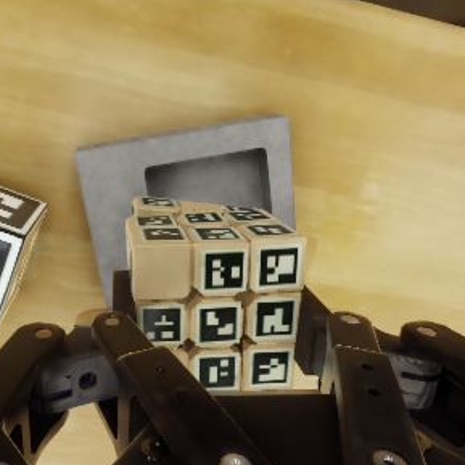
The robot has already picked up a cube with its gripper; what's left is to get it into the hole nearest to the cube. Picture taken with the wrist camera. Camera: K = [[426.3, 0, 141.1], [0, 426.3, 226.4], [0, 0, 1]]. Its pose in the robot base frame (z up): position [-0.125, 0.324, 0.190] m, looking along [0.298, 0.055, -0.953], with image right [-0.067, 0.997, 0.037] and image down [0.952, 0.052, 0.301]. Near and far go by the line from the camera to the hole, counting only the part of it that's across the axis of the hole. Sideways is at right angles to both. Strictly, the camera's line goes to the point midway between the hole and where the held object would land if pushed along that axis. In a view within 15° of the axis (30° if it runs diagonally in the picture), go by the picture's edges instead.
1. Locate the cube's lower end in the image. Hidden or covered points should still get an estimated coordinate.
x=189, y=261

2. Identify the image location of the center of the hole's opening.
x=212, y=216

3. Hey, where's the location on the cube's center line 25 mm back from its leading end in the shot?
x=198, y=284

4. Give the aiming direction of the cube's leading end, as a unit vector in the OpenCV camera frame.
[-0.04, -0.29, 0.96]

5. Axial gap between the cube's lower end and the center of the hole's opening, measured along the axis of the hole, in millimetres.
25.7 mm

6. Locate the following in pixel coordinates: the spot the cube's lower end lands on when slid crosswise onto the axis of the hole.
x=223, y=232

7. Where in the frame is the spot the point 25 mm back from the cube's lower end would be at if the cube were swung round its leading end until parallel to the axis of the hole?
x=198, y=285

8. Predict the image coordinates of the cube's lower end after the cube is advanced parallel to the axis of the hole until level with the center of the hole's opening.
x=182, y=242

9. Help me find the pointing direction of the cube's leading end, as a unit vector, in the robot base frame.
[0.02, 0.00, -1.00]

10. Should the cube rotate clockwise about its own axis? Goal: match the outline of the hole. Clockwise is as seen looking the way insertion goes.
no

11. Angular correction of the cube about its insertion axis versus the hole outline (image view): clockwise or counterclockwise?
counterclockwise

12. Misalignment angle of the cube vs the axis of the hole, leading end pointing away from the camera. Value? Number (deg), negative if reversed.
1

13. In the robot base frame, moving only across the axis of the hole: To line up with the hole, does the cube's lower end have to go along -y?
no

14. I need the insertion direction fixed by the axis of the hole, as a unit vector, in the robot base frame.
[0.00, 0.00, -1.00]

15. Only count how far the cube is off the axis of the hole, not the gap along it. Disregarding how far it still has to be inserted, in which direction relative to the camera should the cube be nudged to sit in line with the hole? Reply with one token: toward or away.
toward

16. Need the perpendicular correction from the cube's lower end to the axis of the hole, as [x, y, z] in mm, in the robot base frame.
[-15.0, 13.9, 0.0]

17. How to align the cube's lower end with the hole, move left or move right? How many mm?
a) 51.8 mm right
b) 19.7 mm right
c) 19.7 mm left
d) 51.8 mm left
b

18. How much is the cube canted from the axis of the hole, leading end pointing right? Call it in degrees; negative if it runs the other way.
-1

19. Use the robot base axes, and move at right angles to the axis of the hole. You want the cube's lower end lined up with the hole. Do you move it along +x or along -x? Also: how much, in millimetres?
15.0 mm -x
